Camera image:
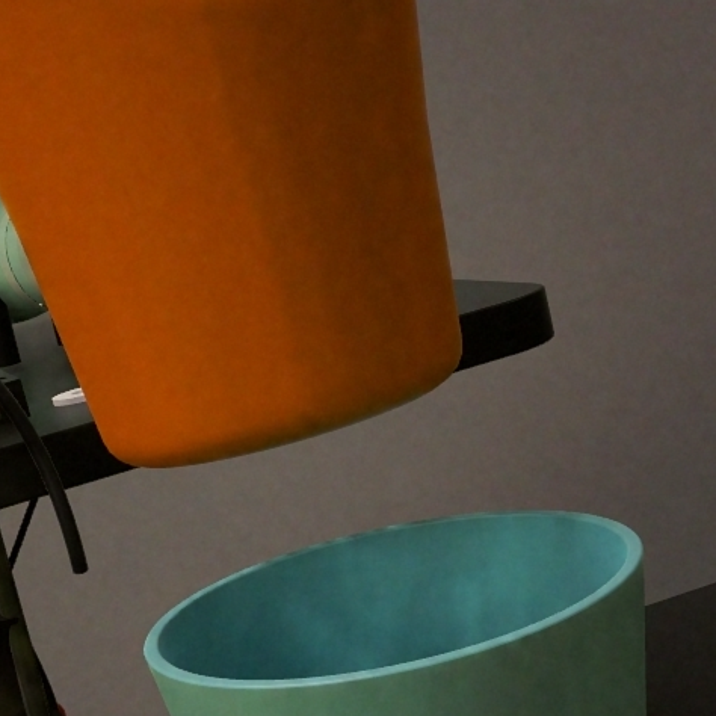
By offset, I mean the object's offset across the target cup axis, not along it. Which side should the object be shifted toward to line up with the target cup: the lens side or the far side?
the lens side

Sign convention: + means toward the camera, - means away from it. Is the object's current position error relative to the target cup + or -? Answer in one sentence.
The error is -.

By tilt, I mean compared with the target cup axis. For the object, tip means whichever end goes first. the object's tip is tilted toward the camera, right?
yes

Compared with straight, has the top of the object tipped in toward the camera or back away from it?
It has tipped 1.9 degrees back away from the camera.

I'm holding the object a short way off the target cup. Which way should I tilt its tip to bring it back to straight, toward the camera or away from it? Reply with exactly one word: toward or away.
away

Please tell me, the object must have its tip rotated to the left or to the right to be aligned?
To the left.

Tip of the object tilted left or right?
Right

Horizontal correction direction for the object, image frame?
right
